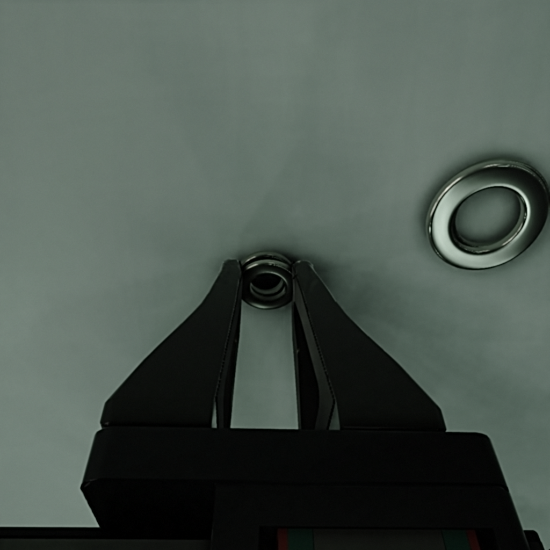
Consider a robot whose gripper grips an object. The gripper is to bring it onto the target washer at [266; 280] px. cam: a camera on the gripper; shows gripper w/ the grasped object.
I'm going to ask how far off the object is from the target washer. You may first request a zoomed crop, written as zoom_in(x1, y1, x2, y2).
zoom_in(220, 220, 330, 330)
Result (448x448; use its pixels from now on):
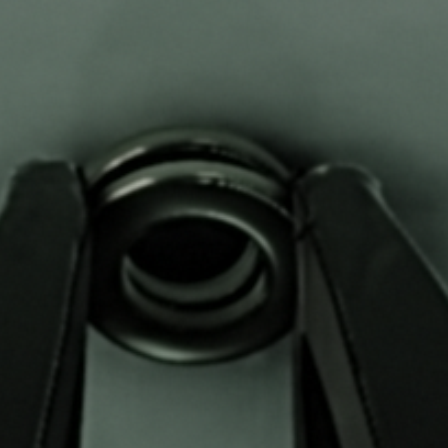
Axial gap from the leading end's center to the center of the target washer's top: 4.4 mm

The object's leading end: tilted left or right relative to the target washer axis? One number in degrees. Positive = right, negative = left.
0
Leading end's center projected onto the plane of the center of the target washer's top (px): [193, 227]
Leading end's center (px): [193, 259]
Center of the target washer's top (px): [189, 247]
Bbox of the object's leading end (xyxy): [66, 159, 320, 351]

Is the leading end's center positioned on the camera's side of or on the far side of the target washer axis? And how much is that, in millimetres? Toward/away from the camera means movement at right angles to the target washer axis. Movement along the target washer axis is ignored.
Camera's side, 1.9 mm

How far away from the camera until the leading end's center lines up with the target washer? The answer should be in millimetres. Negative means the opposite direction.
1.9
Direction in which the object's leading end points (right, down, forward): [-0.01, -0.64, 0.77]
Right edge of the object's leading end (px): [321, 259]

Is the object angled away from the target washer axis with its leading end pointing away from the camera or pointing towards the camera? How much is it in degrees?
Towards, 7 degrees

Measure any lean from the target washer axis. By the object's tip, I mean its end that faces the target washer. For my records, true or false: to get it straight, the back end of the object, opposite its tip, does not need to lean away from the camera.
True
